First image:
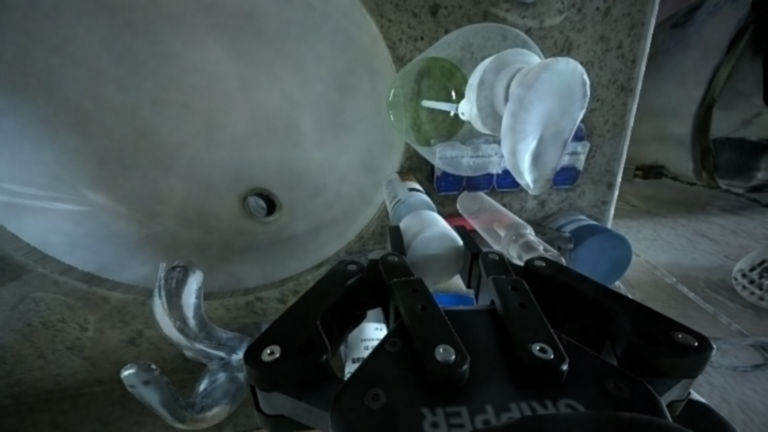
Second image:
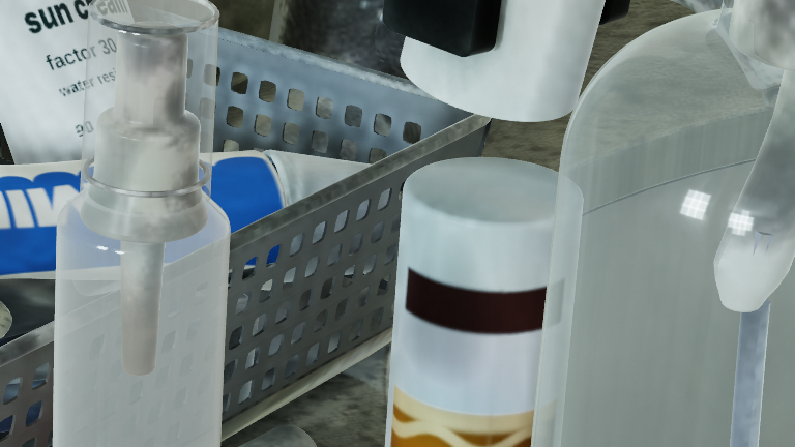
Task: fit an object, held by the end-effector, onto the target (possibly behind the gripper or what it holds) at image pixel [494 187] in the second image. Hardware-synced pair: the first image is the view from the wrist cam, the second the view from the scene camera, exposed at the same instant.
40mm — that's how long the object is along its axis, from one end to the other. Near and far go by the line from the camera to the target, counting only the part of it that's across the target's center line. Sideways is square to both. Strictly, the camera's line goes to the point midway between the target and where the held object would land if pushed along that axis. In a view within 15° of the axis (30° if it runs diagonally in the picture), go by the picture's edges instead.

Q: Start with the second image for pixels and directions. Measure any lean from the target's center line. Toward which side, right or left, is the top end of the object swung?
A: right
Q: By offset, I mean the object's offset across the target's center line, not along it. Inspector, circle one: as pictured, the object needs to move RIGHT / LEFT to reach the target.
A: Right
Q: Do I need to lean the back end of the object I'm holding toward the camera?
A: No.
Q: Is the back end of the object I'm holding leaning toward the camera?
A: Yes.
